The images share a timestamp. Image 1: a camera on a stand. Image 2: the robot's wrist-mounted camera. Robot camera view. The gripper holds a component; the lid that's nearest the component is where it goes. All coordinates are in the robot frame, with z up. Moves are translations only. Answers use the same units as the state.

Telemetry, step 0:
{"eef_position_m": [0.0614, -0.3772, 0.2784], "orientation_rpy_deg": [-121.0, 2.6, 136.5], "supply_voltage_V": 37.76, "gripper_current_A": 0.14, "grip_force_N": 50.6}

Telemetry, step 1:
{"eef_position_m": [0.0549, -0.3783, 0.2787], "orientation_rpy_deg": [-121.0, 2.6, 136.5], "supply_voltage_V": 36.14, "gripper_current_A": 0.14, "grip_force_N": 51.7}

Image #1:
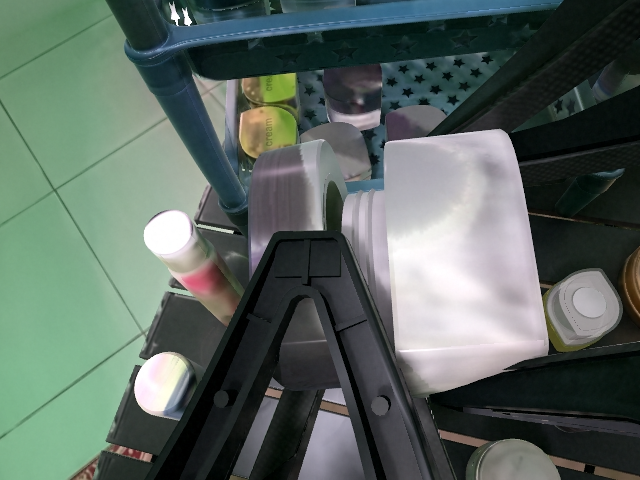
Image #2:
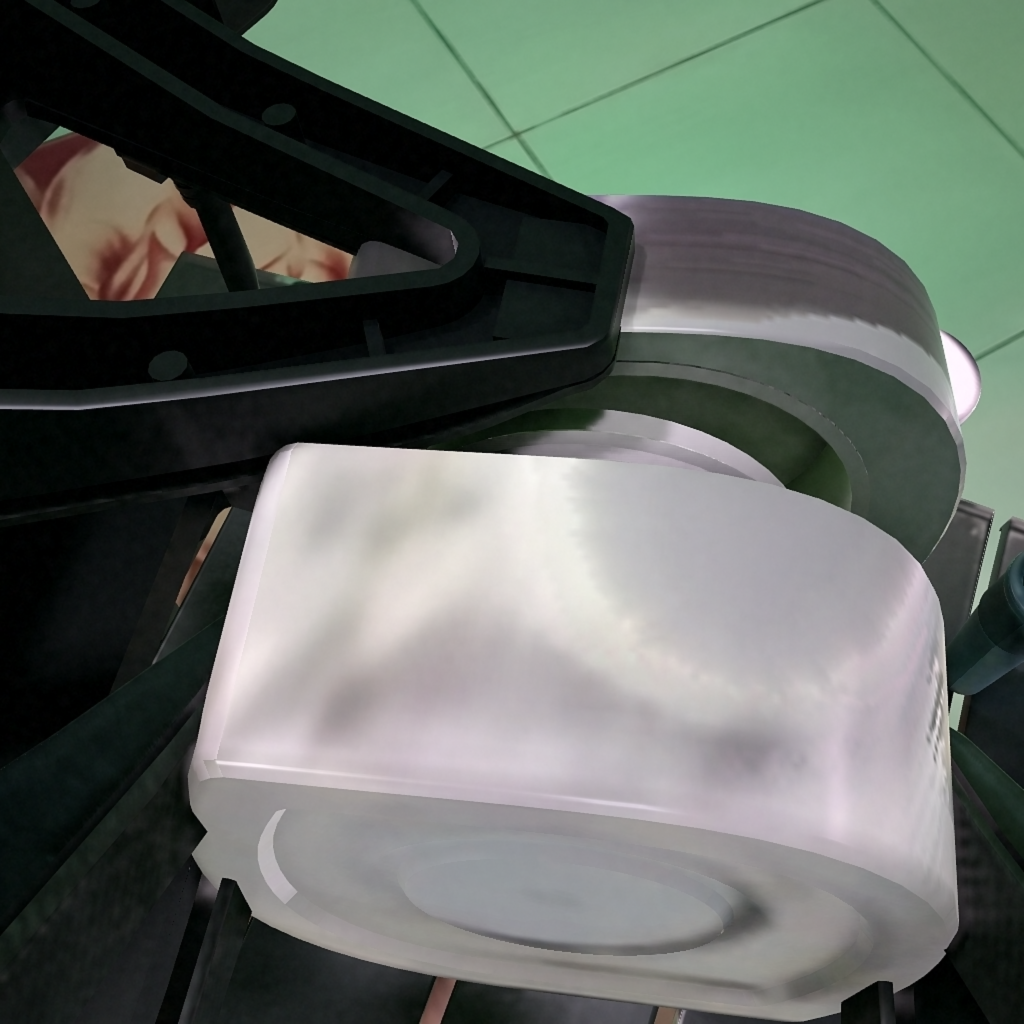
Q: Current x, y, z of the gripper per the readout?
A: [0.0549, -0.3783, 0.2787]
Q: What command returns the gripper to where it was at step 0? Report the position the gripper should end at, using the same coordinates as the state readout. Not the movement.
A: [0.0614, -0.3772, 0.2784]
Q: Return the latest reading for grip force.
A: 51.7 N
